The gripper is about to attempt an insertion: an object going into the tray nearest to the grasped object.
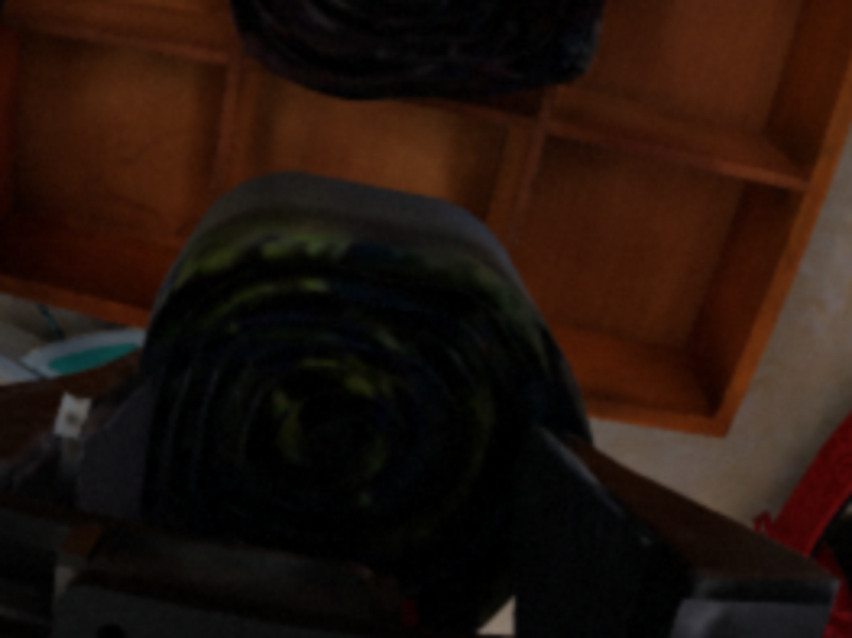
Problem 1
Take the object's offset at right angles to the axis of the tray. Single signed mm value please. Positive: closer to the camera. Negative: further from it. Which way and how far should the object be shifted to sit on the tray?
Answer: 5
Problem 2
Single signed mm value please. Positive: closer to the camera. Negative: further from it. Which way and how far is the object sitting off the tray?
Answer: -5
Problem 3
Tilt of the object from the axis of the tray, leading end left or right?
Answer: Left
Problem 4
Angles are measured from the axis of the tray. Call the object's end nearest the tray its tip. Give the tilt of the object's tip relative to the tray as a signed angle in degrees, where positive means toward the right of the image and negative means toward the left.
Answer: -3°
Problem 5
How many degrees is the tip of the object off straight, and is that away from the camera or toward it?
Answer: 11°, away from the camera
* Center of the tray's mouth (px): (360, 233)
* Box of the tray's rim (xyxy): [205, 68, 535, 377]
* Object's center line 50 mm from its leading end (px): (341, 445)
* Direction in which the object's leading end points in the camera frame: [-0.03, -0.20, 0.98]
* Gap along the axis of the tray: 53 mm
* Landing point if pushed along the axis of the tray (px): (361, 249)
